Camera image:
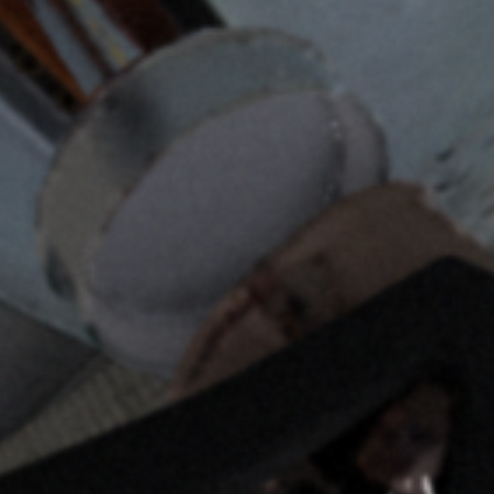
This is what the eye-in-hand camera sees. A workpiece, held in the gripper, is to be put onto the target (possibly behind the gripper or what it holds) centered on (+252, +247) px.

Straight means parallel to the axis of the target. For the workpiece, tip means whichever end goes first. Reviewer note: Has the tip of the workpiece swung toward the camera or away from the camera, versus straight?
The tip has swung 7° toward the camera.

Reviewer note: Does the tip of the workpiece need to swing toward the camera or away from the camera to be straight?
The tip needs to swing 7° away from the camera.

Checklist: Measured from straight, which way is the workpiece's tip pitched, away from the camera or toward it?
The tip is pitched 7° toward the camera.

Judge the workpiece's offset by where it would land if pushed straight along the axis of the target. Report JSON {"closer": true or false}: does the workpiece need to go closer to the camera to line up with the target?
{"closer": true}

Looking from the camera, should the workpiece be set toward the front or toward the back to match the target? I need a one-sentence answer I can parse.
It should be set toward the front.

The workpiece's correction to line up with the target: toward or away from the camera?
Toward

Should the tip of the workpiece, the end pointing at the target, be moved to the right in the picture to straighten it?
Yes
